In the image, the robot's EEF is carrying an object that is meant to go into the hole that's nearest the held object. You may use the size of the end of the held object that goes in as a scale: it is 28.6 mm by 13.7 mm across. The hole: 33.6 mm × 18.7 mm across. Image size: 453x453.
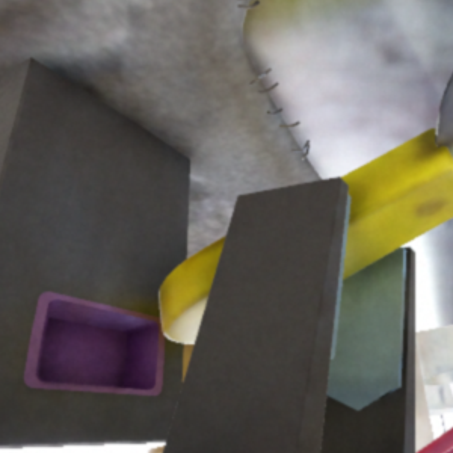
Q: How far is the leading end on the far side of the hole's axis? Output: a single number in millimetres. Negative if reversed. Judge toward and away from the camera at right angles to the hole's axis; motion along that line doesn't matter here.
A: 23
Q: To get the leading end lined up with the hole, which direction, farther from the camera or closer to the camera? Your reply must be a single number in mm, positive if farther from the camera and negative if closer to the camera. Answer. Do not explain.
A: -23
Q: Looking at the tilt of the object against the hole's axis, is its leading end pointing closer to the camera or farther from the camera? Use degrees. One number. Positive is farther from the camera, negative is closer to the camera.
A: -6.1
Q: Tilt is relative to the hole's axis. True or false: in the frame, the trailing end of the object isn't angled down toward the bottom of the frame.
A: True
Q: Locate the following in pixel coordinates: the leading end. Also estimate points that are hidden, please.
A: (174, 322)
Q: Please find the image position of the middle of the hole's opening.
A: (106, 347)
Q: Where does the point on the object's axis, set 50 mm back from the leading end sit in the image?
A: (316, 244)
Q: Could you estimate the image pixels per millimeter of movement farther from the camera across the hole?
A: 3.5
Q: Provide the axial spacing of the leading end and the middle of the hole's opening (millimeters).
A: 1 mm
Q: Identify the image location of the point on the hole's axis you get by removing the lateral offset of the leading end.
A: (110, 345)
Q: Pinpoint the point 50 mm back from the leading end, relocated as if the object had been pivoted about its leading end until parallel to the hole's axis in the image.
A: (320, 276)
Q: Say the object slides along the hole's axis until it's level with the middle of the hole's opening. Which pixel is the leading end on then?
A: (170, 324)
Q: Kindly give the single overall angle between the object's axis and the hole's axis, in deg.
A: 11.6°
